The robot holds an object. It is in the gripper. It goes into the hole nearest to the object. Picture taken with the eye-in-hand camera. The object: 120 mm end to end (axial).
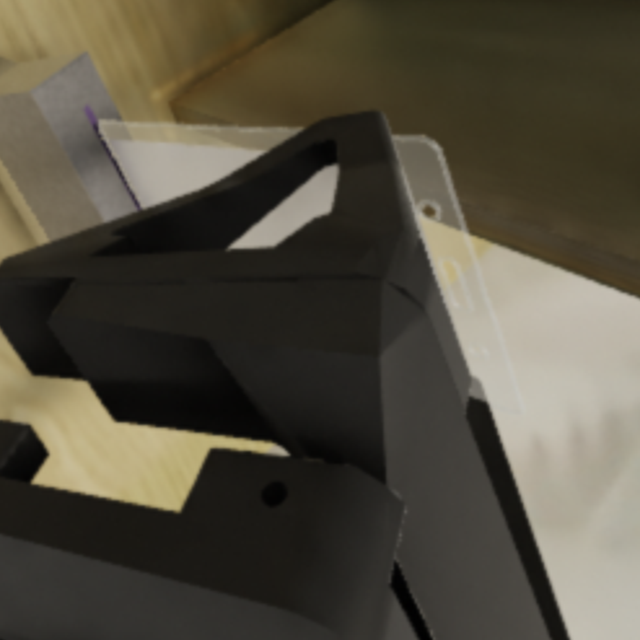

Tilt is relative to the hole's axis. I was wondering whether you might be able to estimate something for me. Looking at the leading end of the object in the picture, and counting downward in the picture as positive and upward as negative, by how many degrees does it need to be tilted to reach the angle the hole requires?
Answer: +4.5°
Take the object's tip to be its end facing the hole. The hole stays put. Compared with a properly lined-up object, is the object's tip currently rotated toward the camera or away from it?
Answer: The tip is rotated 5.9° away from the camera.
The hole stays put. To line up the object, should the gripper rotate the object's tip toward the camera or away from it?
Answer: Rotate the tip 5.9° toward the camera.
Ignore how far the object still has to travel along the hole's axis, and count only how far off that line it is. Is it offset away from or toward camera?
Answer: Toward
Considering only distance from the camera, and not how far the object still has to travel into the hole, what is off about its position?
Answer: It is too close to the camera
